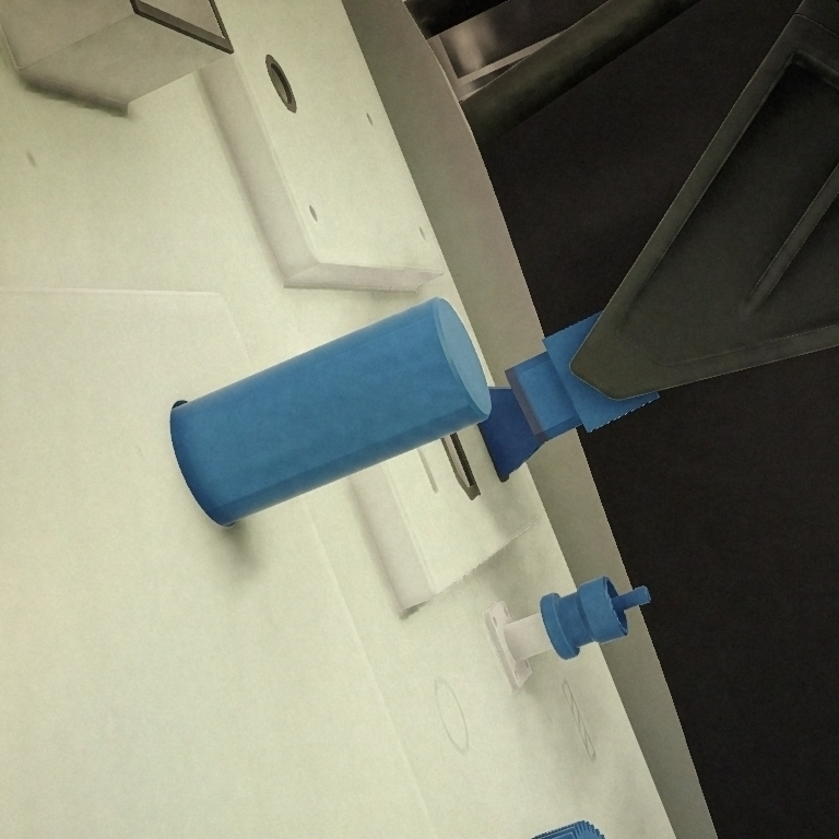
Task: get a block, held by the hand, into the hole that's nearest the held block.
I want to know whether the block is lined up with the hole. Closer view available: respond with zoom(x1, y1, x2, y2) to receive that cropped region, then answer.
zoom(380, 340, 600, 560)
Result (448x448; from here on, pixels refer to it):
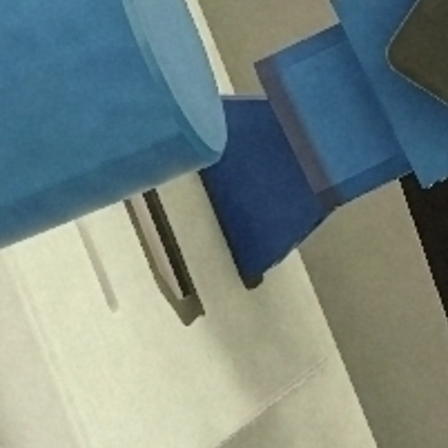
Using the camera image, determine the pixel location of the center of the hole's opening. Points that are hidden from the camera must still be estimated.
(148, 216)
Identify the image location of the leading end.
(291, 137)
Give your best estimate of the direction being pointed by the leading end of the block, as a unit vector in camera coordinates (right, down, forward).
[-0.88, 0.44, 0.16]
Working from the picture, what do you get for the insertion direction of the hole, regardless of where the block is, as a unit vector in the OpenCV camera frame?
[-0.90, 0.37, 0.24]
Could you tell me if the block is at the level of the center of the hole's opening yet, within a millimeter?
no
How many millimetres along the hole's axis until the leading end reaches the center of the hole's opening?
17 mm
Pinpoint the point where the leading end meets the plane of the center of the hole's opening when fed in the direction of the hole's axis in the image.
(140, 197)
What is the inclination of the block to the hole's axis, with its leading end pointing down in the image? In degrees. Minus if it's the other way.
4
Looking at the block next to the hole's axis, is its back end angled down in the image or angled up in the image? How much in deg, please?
4 deg up
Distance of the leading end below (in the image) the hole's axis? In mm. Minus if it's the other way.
-2
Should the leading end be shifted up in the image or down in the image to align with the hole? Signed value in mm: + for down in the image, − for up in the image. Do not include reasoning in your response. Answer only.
2
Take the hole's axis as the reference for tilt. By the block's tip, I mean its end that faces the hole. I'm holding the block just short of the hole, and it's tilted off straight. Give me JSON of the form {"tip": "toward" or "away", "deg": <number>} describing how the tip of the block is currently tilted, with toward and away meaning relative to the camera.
{"tip": "toward", "deg": 5}
